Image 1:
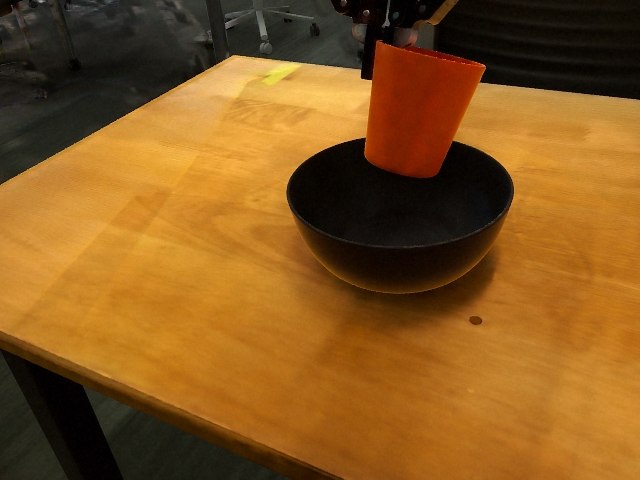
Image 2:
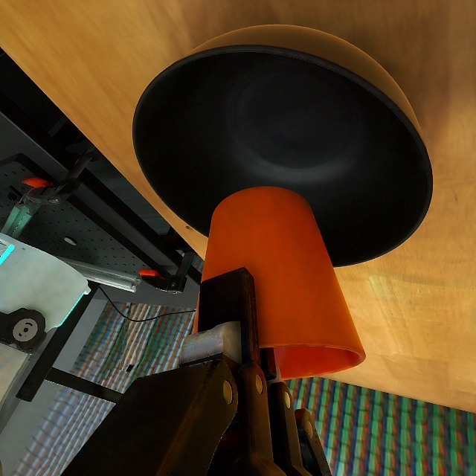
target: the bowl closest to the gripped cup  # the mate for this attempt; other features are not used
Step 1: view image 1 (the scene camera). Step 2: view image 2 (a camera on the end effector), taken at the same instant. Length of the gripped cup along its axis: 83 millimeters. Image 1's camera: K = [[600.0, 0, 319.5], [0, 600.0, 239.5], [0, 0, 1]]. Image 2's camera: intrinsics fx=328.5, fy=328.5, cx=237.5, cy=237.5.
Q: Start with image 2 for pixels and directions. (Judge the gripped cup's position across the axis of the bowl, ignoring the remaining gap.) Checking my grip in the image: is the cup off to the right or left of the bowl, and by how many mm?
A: Right, 1.2 mm
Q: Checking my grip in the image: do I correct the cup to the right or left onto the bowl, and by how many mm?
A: Left, 1.2 mm
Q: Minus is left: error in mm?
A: 1.2 mm
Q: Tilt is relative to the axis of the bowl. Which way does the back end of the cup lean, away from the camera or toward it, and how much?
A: Toward the camera, 4 degrees.
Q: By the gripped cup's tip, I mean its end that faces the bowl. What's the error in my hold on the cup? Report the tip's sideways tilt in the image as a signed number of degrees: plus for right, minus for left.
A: -20°
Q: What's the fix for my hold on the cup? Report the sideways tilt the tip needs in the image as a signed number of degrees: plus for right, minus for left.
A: 20°
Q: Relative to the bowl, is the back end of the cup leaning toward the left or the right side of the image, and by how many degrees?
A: Toward the right side, 20 degrees
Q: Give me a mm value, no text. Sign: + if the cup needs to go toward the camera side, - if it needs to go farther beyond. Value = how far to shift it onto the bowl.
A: 1.7
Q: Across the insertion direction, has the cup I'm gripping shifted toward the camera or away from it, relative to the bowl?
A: It has shifted away from the camera.
